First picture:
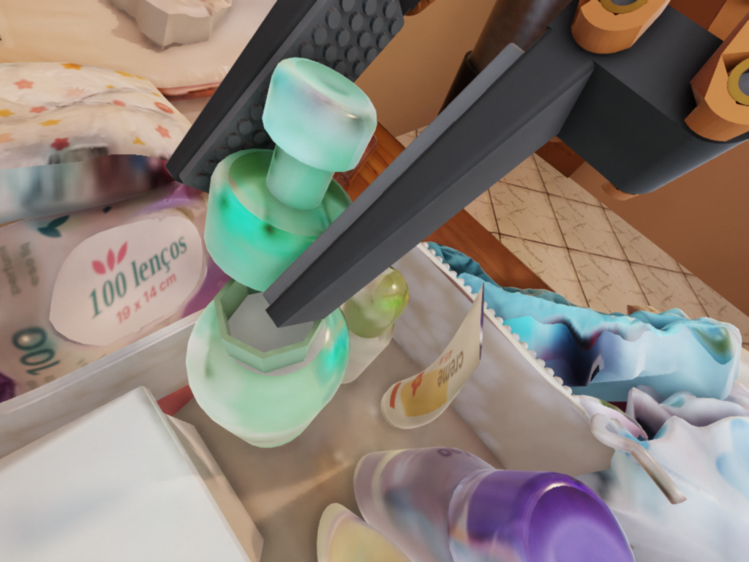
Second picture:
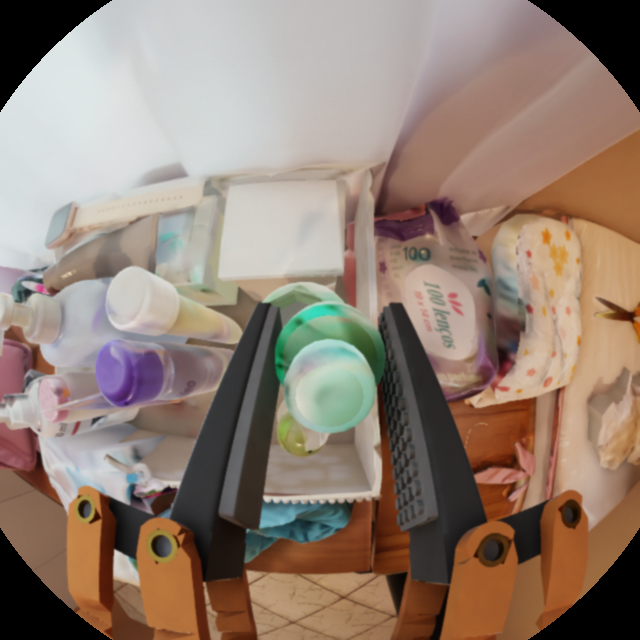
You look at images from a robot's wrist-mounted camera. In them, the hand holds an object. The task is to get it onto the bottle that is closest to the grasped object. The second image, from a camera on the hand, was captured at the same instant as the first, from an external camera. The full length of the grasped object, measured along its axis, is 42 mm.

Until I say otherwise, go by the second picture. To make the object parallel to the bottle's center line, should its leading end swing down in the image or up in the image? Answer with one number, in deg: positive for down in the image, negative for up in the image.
15.4
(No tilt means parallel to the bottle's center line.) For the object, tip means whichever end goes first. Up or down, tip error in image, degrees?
Up 15.4°
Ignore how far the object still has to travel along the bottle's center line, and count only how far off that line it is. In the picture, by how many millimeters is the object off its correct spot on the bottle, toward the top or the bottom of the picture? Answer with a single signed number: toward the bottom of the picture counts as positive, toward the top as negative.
+9 mm
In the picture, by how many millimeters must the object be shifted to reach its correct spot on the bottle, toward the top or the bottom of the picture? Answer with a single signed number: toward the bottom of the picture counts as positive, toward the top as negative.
-9 mm
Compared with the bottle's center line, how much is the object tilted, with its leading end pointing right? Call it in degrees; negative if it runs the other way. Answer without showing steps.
1.5
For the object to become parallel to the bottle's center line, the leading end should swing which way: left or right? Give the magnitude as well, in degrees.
1.5° left
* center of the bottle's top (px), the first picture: [272, 304]
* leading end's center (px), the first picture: [275, 243]
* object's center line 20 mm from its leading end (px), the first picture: [297, 184]
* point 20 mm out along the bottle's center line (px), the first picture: [270, 262]
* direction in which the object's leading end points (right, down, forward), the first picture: [-0.46, 0.58, 0.67]
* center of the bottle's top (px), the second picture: [296, 325]
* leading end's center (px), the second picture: [329, 348]
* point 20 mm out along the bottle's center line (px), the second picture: [289, 318]
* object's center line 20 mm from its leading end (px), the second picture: [329, 365]
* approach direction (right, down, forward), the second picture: [0.01, 0.14, 0.99]
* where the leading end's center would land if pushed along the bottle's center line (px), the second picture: [329, 348]
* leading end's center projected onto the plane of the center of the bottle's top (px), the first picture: [275, 255]
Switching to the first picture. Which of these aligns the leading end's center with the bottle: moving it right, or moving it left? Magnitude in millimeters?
1 mm left
